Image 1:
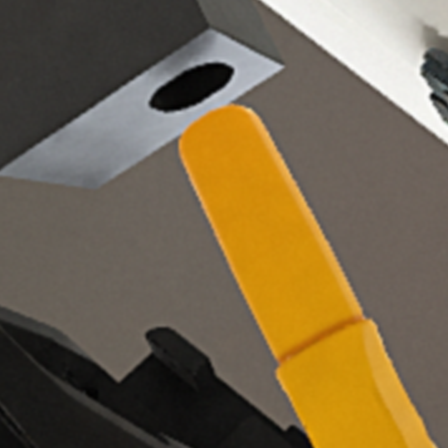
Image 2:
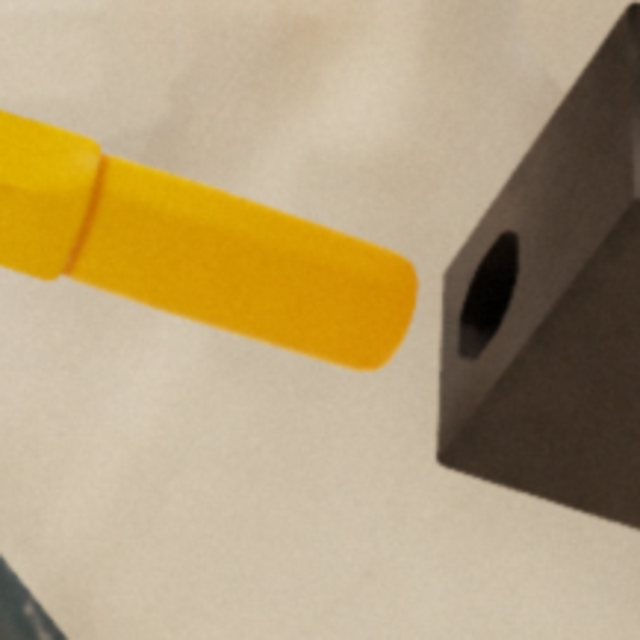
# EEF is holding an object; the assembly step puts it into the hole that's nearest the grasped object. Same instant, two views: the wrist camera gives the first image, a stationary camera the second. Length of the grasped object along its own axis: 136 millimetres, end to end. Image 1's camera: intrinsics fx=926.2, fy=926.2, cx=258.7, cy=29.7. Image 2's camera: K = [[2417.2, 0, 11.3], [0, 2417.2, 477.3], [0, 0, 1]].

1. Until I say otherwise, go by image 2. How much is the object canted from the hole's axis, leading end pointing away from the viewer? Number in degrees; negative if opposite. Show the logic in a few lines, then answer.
If it were straight, the object would be seen about 74° from end-on
It's seen about 75° from end-on
Its back end leans 75 - 74 = 1° away from the viewer, so its leading end points toward the viewer
Answer: -1

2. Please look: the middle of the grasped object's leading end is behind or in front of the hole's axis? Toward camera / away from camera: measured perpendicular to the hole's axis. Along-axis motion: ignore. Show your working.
Image 2: leading end at (401, 320), hole at (487, 296)
Image 1: leading end at (211, 121), hole at (192, 87)
Let g be the gap along the axis, d the offset away from image 2's camera, and s the offset downward in image 2
s ≈ 4.4 mm
In image 2 it looks 6.5 mm out along the axis: 0.95 g + 0.31 d = 6.5
In image 1 it looks 0.5 mm across the axis (right is positive): 0.9 d + 0.44 s = 0.5
Solving: g = 7.4 mm, d = -1.6 mm
Answer: In front

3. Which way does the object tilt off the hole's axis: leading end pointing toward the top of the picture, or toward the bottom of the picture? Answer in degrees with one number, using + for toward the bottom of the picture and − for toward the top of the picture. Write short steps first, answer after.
Leading end at (401, 320)
30 mm back along its center line: (86, 216)
If it were straight, that would be at (87, 215)
The difference has a component of 1.4 px toward the bottom of the picture
At about 11.43 px/mm, that's 1.4 / 11.43 = 0.1 mm
Its back end leans asin(0.1 / 30) = 0° that way
Answer: 0

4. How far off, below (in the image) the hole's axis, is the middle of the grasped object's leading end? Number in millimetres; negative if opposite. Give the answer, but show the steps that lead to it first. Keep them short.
Leading end at (401, 320), hole at (487, 296)
Gap along the axis ≈ 7.4 mm
Pushed straight in, it lands at (476, 345)
Its miss has a component of 49.3 px toward the bottom of the picture
Scale that way ≈ 11.15 px/mm
Offset = 49.3 / 11.15 = 4.4 mm
Answer: 4.4

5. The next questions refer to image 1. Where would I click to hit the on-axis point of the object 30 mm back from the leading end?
(320, 337)

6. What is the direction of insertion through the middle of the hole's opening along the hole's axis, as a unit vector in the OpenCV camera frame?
[-0.42, -0.81, 0.41]

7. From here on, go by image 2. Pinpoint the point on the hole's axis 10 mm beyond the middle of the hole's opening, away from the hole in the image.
(386, 262)

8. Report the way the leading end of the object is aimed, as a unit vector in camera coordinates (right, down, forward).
[0.95, 0.30, 0.12]

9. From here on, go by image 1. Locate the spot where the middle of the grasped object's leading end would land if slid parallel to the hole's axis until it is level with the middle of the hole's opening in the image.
(189, 73)

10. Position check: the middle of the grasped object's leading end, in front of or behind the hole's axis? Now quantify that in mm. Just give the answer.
In front, 4.7 mm

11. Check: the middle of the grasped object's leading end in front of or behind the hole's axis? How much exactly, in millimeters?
In front, 4.7 mm
